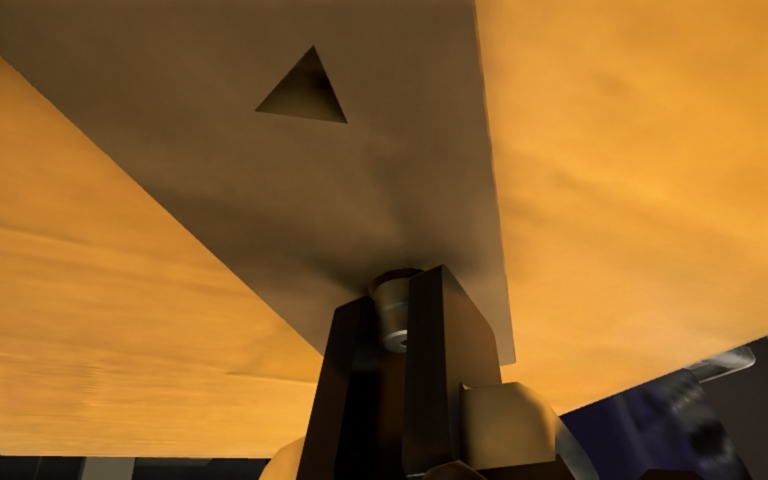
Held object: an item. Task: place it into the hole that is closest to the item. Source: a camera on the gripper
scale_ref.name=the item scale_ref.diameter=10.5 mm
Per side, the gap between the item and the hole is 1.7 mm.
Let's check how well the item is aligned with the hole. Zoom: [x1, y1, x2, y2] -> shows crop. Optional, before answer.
[330, 200, 510, 380]
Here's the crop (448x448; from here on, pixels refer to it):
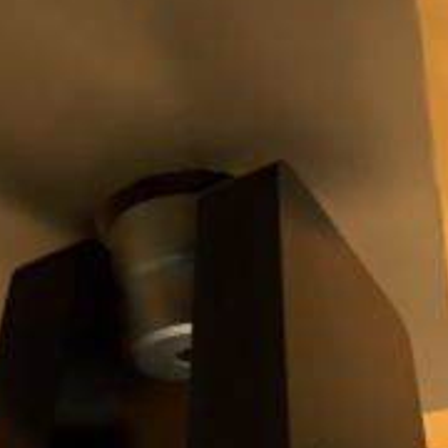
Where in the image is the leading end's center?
(176, 227)
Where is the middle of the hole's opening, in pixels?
(178, 214)
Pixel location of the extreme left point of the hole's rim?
(96, 226)
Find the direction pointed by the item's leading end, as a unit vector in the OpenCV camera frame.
[-0.09, -0.80, 0.59]
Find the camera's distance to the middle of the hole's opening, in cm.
9.9 cm
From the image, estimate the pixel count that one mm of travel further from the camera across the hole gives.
5.9
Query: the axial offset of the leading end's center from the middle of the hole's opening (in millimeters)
4 mm
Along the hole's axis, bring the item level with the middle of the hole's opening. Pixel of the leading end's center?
(170, 184)
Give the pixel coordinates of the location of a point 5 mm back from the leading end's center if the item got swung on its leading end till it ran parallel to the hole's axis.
(184, 284)
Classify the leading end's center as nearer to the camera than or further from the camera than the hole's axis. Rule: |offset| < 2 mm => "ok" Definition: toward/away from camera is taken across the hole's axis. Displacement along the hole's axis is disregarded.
Nearer
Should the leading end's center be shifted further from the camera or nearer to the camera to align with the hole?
Further
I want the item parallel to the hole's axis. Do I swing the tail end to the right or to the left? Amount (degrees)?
Right, 1 degree
